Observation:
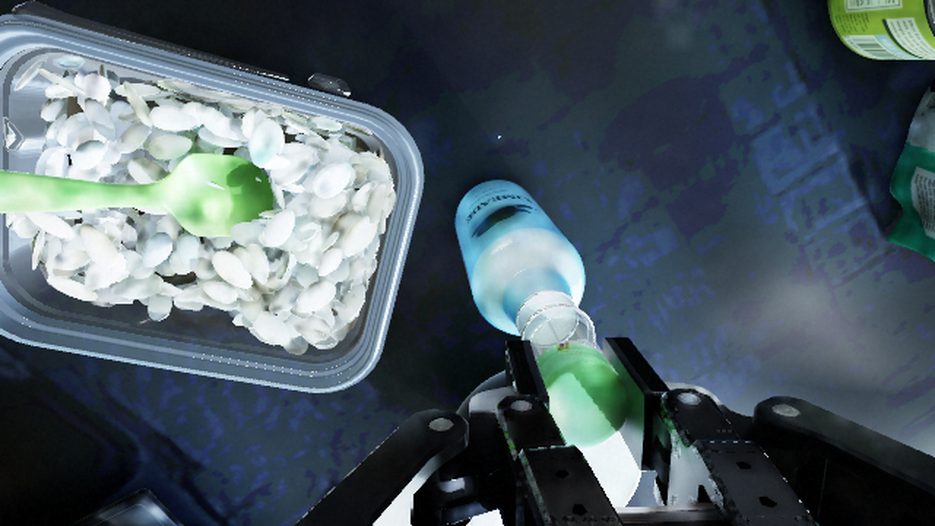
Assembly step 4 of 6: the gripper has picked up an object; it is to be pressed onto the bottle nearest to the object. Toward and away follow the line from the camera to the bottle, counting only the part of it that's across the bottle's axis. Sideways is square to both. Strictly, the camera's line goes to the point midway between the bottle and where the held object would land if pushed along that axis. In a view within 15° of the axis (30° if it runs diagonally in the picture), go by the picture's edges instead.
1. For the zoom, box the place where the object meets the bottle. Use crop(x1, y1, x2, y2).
crop(470, 290, 640, 460)
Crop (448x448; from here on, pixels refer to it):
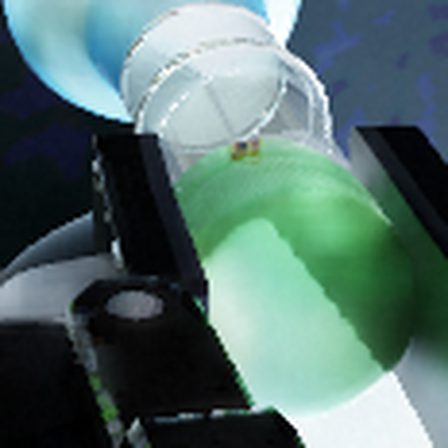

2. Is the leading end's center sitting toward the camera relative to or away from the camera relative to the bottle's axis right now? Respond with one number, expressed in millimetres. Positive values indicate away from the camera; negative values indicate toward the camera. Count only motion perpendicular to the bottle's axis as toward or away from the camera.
0.1

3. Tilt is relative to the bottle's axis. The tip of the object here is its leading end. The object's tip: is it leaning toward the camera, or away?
away

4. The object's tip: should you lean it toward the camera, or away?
toward

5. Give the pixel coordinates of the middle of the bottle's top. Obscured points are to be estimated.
(270, 205)

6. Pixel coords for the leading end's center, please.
(261, 242)

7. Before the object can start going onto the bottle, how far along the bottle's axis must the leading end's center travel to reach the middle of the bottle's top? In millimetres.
5.6 mm

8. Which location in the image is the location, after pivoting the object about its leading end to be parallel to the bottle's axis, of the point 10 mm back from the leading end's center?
(287, 294)

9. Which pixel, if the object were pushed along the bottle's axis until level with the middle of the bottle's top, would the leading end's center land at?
(248, 216)

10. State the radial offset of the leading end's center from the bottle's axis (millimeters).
2.8

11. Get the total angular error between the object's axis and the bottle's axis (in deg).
13.2
